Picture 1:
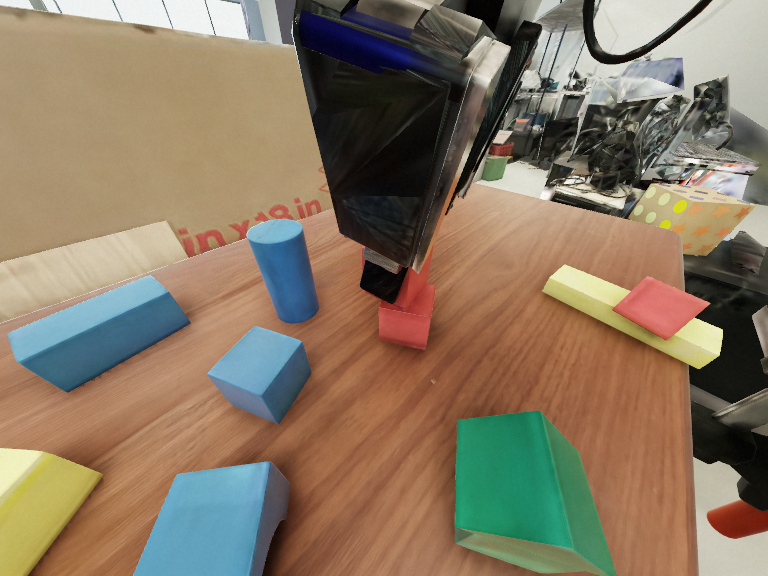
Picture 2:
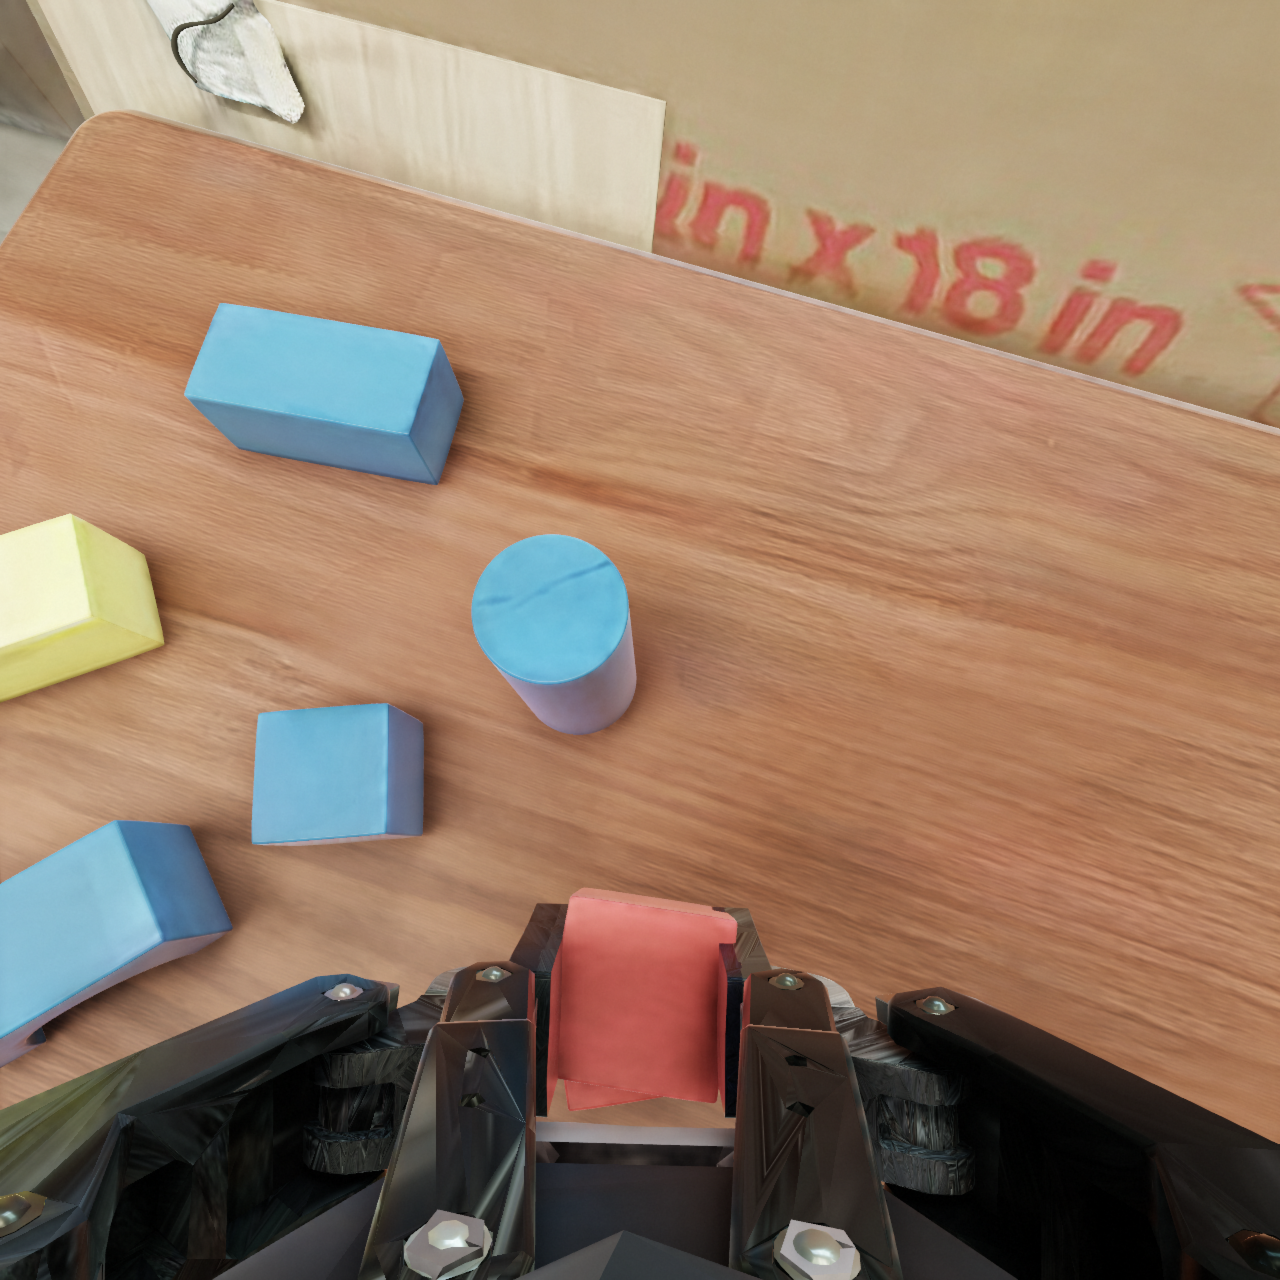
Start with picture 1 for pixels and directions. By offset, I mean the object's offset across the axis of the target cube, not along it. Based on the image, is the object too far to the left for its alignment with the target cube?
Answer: Yes
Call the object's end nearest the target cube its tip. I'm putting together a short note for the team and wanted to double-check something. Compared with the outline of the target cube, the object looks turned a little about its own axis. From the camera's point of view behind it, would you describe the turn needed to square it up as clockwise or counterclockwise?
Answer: Counterclockwise
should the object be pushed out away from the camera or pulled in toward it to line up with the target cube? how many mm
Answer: pulled in toward the camera, 5.3 mm
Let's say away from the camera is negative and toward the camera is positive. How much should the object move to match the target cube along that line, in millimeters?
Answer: +5.3 mm
